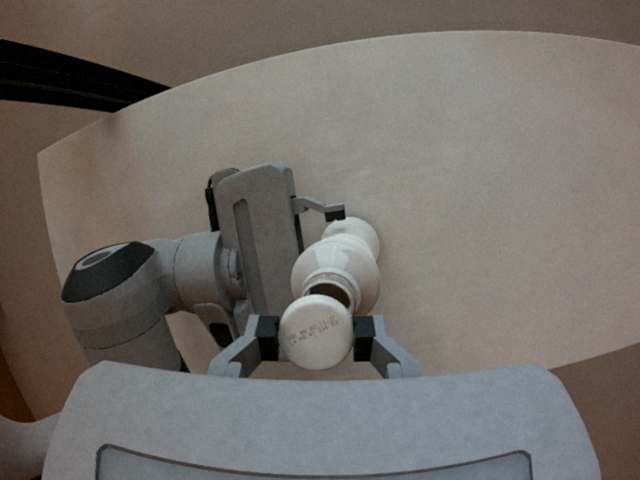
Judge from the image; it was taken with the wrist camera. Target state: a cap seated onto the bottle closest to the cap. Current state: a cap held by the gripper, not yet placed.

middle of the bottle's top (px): (326, 306)
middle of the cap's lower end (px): (316, 330)
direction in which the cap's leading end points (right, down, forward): [0.02, -0.03, 1.00]
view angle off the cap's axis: 18°
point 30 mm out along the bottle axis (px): (318, 327)
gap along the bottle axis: 33.0 mm
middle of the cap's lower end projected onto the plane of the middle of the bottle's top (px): (326, 305)
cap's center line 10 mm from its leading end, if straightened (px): (313, 338)
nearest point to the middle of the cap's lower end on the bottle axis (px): (317, 330)
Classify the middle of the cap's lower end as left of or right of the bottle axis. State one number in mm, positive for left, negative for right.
+0.3
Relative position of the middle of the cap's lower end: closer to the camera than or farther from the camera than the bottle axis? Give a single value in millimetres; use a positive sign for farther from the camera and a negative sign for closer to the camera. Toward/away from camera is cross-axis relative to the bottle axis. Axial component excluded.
0.0
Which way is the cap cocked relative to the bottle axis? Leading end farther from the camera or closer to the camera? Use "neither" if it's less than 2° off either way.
farther
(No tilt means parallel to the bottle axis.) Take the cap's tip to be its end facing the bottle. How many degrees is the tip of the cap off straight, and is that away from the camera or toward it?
12°, away from the camera
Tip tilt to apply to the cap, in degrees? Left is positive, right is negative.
-5°
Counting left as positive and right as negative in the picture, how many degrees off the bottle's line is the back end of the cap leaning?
-5°
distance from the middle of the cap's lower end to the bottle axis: 0.3 mm
